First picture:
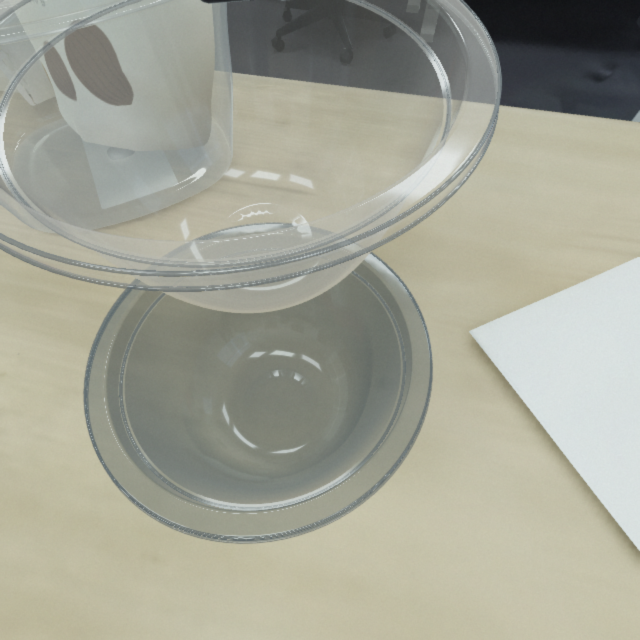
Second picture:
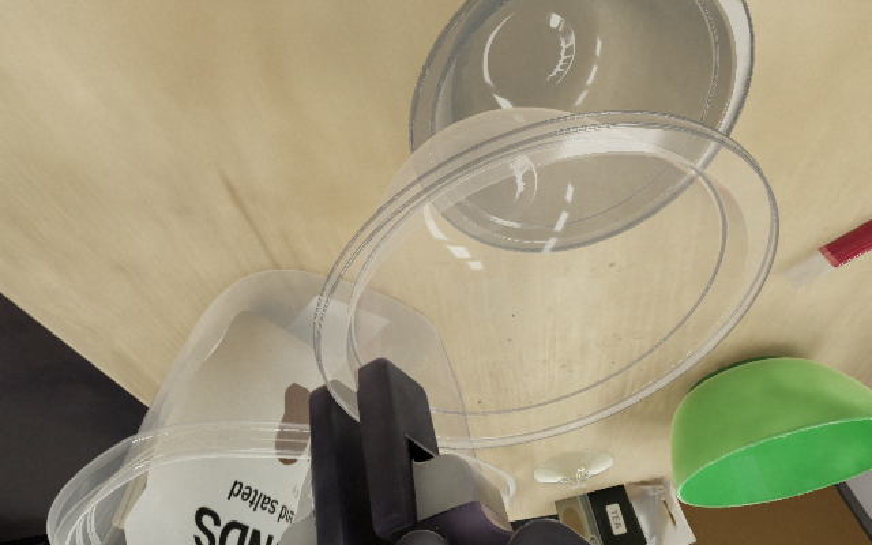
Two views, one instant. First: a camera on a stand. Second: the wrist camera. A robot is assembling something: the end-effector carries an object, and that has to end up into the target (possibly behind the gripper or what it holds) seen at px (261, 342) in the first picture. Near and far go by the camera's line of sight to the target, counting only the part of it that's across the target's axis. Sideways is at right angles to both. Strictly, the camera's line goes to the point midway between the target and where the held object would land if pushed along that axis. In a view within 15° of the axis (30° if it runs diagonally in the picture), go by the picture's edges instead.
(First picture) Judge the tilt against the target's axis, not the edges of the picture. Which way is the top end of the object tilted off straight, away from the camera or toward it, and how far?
Toward the camera, 5 degrees
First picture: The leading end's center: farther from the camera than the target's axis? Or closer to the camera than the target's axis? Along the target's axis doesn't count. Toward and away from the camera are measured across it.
Farther
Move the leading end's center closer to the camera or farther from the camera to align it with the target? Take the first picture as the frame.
Closer
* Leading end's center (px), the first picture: (263, 241)
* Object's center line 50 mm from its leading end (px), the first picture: (226, 67)
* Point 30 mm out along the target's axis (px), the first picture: (240, 275)
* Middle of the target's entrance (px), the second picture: (578, 132)
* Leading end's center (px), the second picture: (484, 193)
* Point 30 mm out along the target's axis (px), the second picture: (616, 196)
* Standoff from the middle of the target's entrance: 8.5 mm
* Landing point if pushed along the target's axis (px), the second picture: (479, 176)
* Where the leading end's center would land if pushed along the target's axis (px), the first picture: (267, 259)
